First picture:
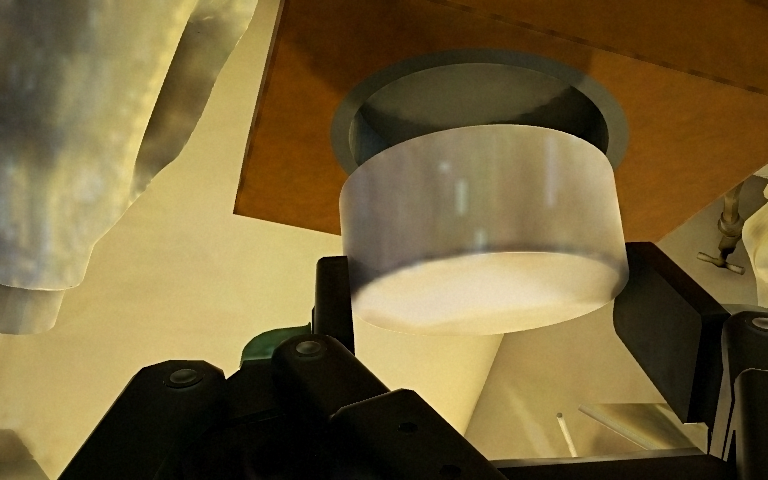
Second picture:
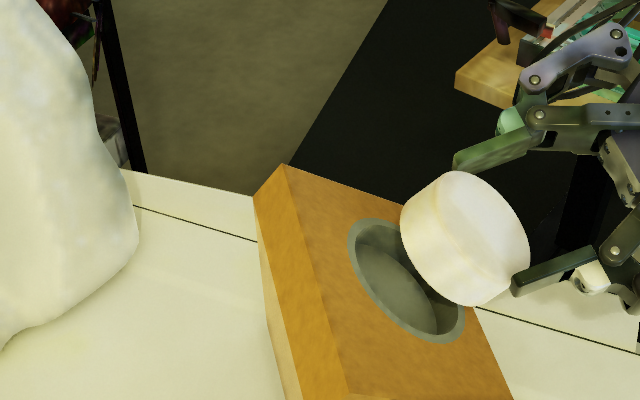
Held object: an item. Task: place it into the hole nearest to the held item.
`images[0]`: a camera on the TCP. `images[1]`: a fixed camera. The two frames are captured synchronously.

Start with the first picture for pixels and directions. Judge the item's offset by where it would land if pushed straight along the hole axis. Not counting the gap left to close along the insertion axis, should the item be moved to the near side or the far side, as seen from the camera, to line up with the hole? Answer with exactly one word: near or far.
far

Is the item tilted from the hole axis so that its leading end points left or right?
Left

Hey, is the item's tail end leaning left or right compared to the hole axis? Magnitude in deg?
Right, 7°

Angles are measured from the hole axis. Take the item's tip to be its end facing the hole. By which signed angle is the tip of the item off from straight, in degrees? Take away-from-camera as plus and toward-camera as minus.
-6°

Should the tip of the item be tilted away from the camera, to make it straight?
Yes

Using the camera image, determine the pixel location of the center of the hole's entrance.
(475,148)

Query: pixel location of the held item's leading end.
(473,190)

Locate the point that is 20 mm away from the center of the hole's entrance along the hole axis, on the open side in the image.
(474,216)

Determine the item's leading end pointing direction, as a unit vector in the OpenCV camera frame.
[-0.06, -0.92, 0.38]

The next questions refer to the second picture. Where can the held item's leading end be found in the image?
(446,250)

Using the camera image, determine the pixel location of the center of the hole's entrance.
(407,277)

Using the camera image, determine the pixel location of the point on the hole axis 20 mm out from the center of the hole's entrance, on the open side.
(435,253)

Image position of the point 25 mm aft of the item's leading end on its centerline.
(483,224)

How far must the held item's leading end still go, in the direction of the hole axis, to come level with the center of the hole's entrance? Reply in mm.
19.9 mm

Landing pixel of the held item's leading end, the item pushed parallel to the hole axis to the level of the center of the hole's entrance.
(420,274)

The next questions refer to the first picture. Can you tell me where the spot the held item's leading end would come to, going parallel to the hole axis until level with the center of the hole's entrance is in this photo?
(475,120)
